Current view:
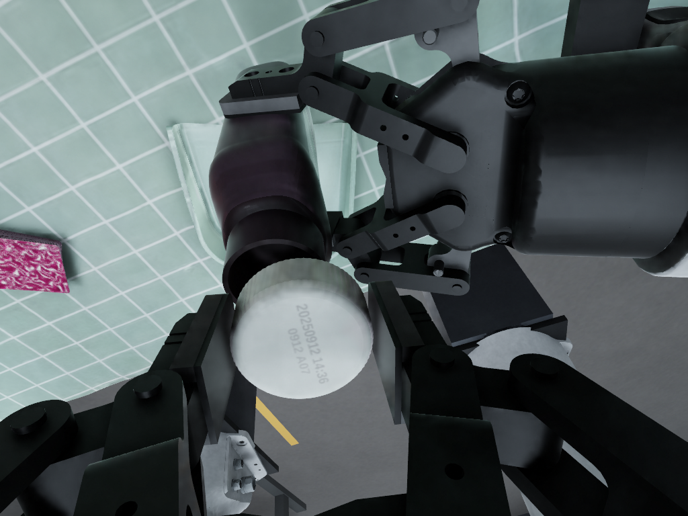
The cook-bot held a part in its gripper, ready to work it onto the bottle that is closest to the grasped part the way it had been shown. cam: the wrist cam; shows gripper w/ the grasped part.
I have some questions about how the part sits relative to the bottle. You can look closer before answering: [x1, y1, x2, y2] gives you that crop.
[160, 150, 460, 450]
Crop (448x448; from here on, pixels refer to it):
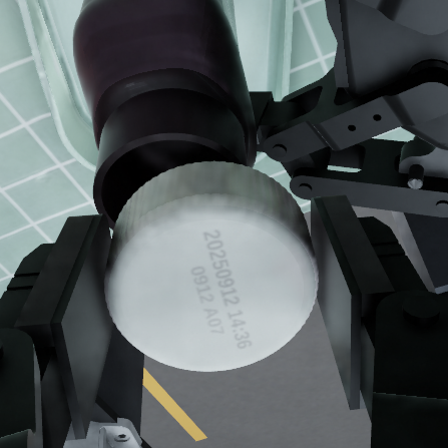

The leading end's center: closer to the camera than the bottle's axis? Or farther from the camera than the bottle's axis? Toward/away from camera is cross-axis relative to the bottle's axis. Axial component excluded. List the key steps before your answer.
Leading end at [212, 247], bottle at [173, 196]
Gap along the axis ≈ 12.9 mm
Pushed straight on, it lands at [209, 206]
Its miss has a component of 11.3 px farther from the camera
Scale that way ≈ 3.25 px/mm
Offset = 11.3 / 3.25 = 3.5 mm
Final answer: farther

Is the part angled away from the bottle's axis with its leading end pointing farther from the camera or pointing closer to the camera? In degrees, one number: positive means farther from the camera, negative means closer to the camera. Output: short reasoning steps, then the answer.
If it were straight, the part would be seen about 47° from end-on
It's seen about 34° from end-on
Its tail end leans 47 - 34 = 13° closer to the camera, so its leading end points farther from the camera
Final answer: 13
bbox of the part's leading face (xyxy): [112, 160, 308, 323]
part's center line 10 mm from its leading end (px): [213, 276]
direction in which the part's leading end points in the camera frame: [-0.11, -0.44, 0.89]
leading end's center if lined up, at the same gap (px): [172, 238]
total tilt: 13 degrees
